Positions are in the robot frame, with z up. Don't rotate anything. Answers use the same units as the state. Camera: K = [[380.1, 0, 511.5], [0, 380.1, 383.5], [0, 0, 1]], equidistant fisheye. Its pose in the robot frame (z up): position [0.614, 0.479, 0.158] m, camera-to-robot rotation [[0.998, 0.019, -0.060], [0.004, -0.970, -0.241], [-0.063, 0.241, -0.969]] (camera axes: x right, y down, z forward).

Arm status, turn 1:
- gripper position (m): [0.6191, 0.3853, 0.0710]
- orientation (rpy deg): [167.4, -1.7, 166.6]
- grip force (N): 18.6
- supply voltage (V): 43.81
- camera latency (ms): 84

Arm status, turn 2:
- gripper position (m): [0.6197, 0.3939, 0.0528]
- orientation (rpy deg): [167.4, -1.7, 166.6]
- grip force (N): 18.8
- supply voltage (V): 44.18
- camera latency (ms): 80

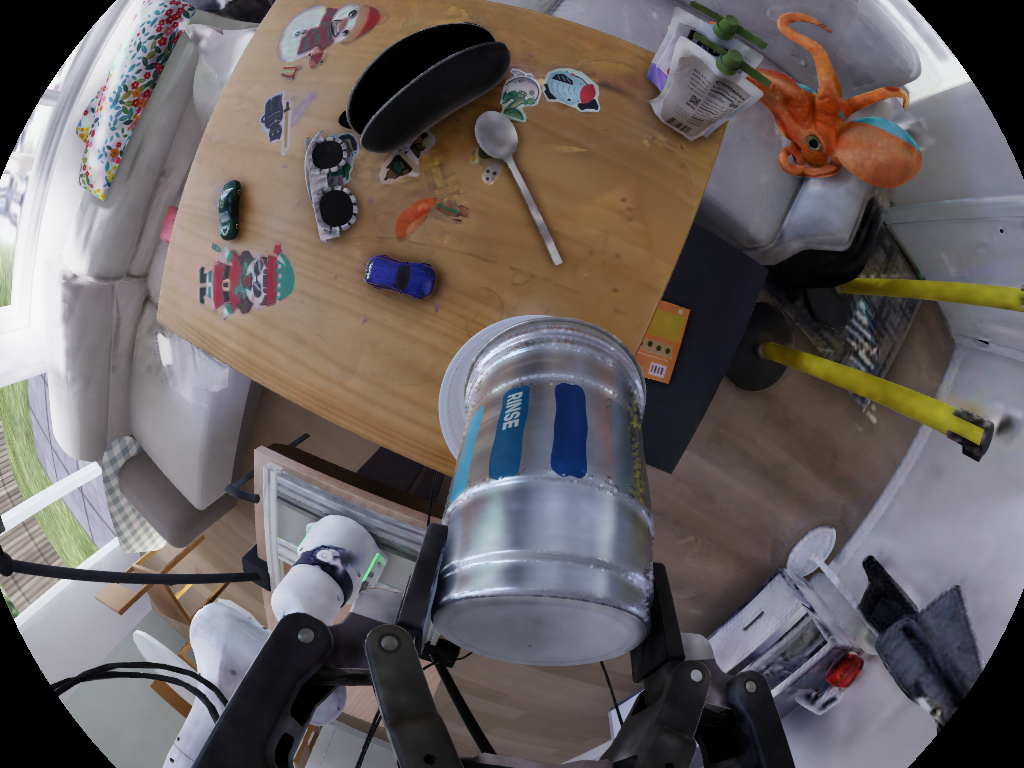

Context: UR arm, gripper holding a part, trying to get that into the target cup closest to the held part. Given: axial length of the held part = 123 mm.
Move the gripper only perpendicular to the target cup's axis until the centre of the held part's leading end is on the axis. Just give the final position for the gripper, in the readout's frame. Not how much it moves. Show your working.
Now at [0.6197, 0.3939, 0.0528]
Move by [-0.0103, -0.0153, 0.0000]
x: 0.6197 - 0.0103 = 0.6094
y: 0.3939 - 0.0153 = 0.3786
z: 0.0528 + 0.0000 = 0.0528
Answer: [0.6094, 0.3786, 0.0528]

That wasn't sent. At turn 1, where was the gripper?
[0.6191, 0.3853, 0.0710]
